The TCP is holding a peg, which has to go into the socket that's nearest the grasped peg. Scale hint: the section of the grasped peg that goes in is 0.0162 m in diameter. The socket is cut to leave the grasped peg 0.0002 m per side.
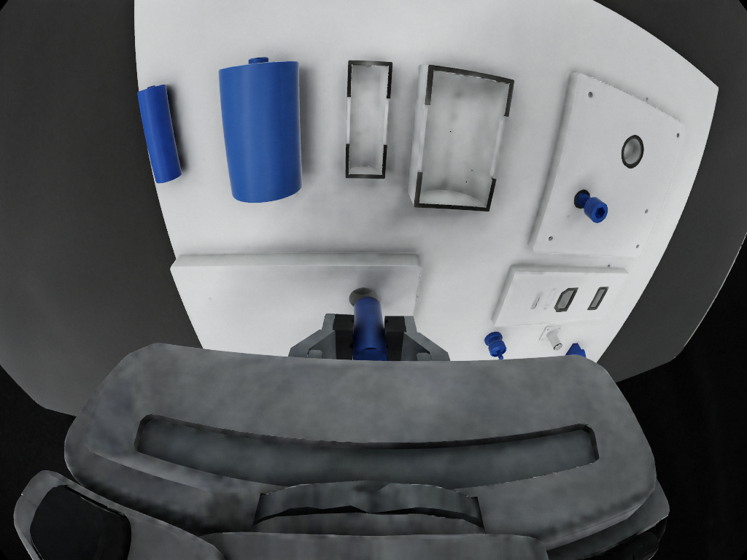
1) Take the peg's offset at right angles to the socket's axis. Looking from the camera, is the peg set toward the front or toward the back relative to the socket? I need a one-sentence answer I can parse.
It is set toward the back.
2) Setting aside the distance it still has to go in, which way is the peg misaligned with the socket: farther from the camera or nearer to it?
Farther
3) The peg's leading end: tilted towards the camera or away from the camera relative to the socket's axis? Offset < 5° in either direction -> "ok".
away
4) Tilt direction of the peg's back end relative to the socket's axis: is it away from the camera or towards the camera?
towards
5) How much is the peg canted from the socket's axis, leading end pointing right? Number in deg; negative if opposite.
0.6
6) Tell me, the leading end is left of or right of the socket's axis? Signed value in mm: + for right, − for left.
2.0
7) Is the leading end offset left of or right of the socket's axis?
right
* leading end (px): (367, 308)
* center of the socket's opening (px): (363, 298)
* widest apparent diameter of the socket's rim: 28 px
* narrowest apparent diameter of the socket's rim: 21 px
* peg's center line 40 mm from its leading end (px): (369, 349)
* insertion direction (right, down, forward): [-0.06, -0.61, 0.79]
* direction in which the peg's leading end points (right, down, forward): [-0.04, -0.42, 0.91]
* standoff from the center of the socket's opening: 4.0 mm
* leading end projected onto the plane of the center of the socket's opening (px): (367, 303)
